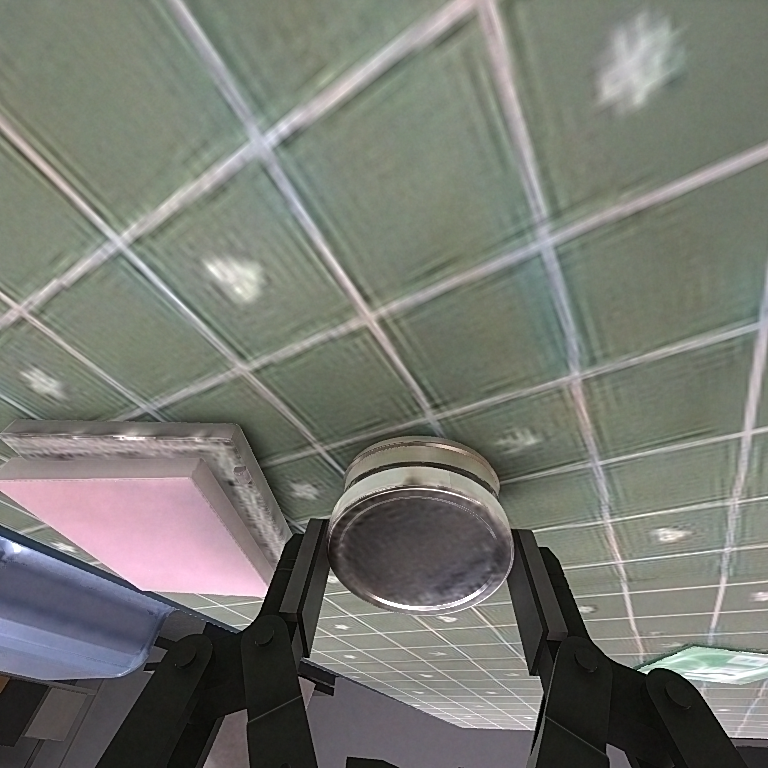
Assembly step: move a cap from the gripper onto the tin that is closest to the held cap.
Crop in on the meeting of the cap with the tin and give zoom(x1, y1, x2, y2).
zoom(320, 340, 600, 620)
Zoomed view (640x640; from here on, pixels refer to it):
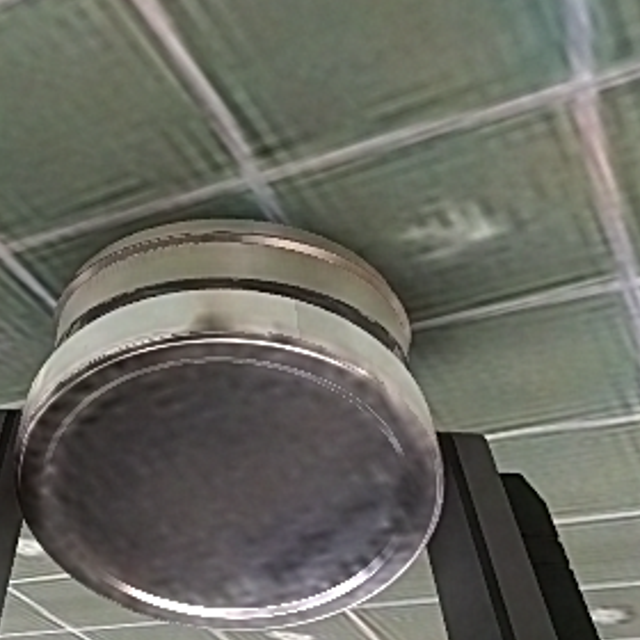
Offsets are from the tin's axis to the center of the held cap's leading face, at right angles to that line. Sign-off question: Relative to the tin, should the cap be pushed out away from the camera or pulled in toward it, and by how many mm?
Out away from the camera, 5.4 mm
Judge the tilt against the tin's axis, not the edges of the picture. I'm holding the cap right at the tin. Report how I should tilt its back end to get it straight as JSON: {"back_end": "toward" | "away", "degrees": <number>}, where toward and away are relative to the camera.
{"back_end": "away", "degrees": 16}
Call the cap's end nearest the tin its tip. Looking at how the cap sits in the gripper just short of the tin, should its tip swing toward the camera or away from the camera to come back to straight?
Its tip should swing 16° toward the camera.
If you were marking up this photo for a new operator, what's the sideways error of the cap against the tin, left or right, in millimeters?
Left, 0.6 mm
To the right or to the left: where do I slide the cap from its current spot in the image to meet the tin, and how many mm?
To the right, 0.6 mm
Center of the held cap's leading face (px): (223,451)
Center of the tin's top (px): (227,383)
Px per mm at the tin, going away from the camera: 2.9
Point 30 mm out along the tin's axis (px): (226,560)
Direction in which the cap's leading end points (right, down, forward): [0.07, -0.44, 0.90]
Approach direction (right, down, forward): [0.08, -0.67, 0.74]
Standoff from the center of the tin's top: 15.3 mm
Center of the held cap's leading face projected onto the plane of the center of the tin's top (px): (224,367)
